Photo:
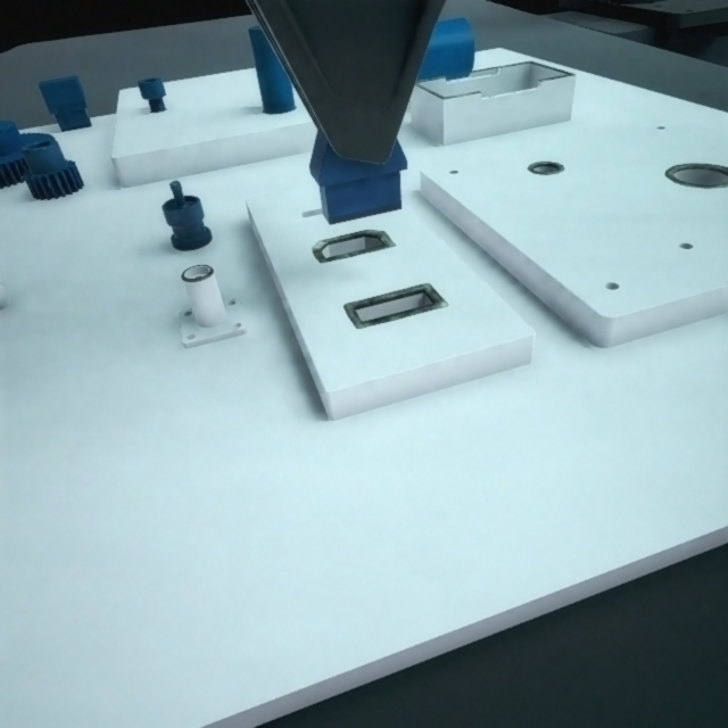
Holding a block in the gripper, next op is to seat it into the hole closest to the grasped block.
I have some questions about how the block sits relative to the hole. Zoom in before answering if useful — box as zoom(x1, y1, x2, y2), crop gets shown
zoom(240, 110, 510, 380)
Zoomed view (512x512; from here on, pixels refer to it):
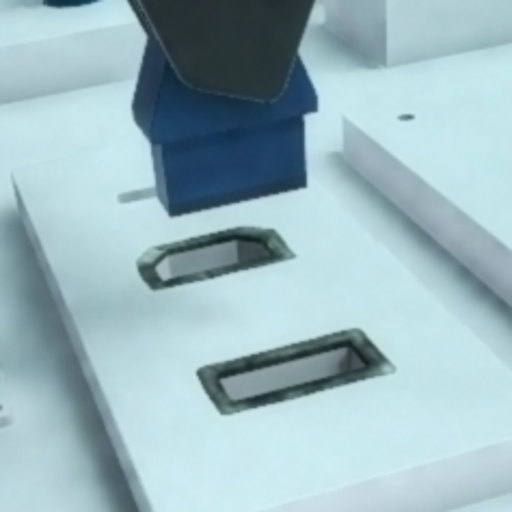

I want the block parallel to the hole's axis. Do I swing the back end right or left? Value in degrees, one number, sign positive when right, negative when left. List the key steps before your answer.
Bottom at [232, 192]
10 mm back along its center line: [225, 115]
If it were straight, that would be at [224, 115]
The difference has a component of 0.7 px right
At about 8.17 px/mm, that's 0.7 / 8.17 = 0.1 mm
Its back end leans asin(0.1 / 10) = 1° that way, so its bottom points left
=> -1

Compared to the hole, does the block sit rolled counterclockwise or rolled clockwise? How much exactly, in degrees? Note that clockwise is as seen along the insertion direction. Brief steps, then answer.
Across its bottom, its midline runs from [163, 207] to [298, 178]
Matched to the hole, that would run from [163, 207] to [298, 178]
So it's rolled about 0°
=> 0 degrees

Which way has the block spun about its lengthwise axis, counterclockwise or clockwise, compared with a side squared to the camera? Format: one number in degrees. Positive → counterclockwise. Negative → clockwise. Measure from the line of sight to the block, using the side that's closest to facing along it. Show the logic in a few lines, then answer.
Across its bottom, its midline runs from [163, 207] to [298, 178]
Square to the camera, that would run from [161, 199] to [302, 186]
So it's rolled about 16° counterclockwise
=> +16

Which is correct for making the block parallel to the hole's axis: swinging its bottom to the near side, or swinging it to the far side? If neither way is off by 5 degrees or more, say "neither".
neither

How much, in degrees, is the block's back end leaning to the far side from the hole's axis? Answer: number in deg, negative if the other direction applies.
-1

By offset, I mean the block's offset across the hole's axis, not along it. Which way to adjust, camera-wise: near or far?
Near.

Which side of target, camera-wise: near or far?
Far.

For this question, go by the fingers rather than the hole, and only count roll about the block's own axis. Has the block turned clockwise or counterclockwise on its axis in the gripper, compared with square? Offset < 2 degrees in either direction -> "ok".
ok
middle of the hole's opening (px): [292, 369]
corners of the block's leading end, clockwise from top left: [157, 198], [289, 169], [307, 187], [170, 217]
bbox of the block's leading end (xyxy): [157, 169, 307, 217]
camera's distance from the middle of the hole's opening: 14.0 cm
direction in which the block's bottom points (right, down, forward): [0.08, 0.77, 0.63]
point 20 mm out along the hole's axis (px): [283, 228]
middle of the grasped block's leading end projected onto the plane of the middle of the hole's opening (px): [245, 330]
